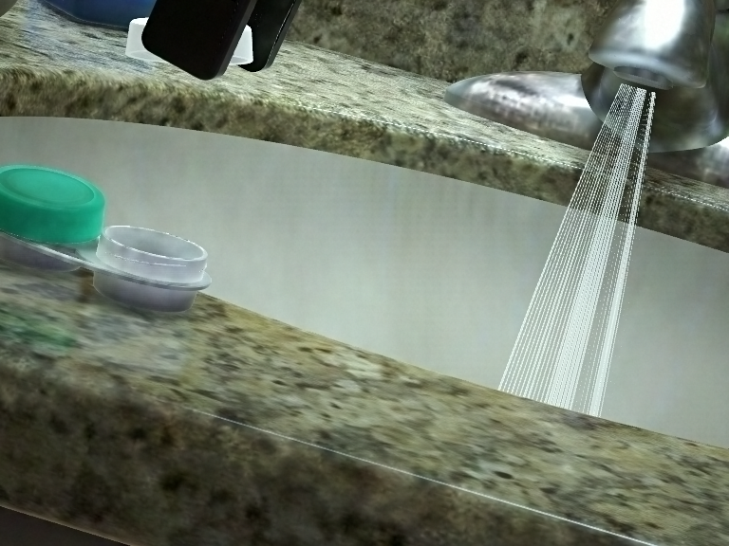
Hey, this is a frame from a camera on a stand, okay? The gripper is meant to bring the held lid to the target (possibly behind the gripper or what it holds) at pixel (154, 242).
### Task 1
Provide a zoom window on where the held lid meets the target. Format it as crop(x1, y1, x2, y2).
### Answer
crop(0, 0, 360, 360)
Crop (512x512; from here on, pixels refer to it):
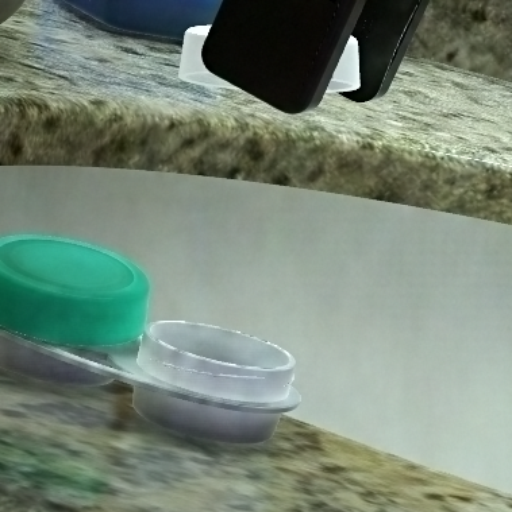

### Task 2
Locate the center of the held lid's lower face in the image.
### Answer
(269, 82)

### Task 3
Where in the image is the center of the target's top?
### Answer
(220, 344)

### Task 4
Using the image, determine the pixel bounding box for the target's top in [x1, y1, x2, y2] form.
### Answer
[144, 319, 296, 368]

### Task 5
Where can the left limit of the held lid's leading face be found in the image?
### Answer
(178, 77)

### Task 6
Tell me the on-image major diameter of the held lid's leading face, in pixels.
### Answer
182

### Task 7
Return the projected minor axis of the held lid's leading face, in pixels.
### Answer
18

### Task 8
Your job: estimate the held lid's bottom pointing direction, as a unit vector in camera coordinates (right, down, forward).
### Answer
[-0.06, 0.98, 0.17]

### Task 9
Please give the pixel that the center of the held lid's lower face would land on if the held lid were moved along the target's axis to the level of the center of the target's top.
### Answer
(213, 320)

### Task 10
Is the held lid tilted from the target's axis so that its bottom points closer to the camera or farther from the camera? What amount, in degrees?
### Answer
3.8° closer

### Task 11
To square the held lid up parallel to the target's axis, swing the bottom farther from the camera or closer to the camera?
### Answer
farther

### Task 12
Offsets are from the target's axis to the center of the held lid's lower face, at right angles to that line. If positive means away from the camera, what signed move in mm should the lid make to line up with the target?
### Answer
-16.9 mm

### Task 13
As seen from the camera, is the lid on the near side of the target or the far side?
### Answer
far

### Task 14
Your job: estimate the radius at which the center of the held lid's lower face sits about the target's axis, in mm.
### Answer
17.0

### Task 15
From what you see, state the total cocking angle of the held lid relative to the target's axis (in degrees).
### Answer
10.9
